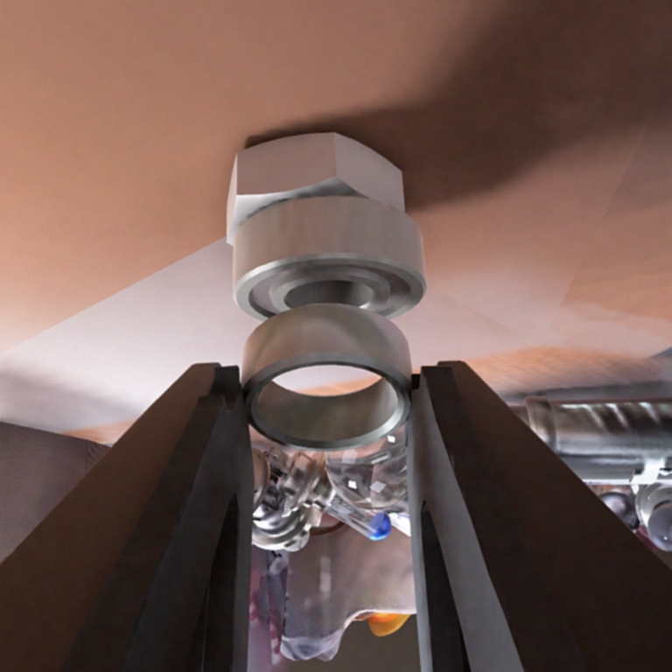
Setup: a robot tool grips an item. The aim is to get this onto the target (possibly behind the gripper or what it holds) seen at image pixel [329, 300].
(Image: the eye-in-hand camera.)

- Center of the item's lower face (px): (326, 355)
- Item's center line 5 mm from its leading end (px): (327, 394)
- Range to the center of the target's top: 7.2 cm
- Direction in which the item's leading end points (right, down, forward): [-0.03, -0.77, 0.63]
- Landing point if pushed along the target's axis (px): (325, 295)
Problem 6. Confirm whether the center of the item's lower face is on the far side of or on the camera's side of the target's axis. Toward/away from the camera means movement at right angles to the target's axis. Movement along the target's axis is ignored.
Camera's side
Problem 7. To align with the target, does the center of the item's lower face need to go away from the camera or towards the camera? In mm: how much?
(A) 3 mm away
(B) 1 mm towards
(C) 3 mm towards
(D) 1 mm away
D
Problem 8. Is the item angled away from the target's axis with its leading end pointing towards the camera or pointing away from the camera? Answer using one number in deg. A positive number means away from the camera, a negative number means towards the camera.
20
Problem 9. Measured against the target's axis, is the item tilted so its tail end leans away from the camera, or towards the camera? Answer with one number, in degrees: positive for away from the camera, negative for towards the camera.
-20
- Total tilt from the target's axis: 20°
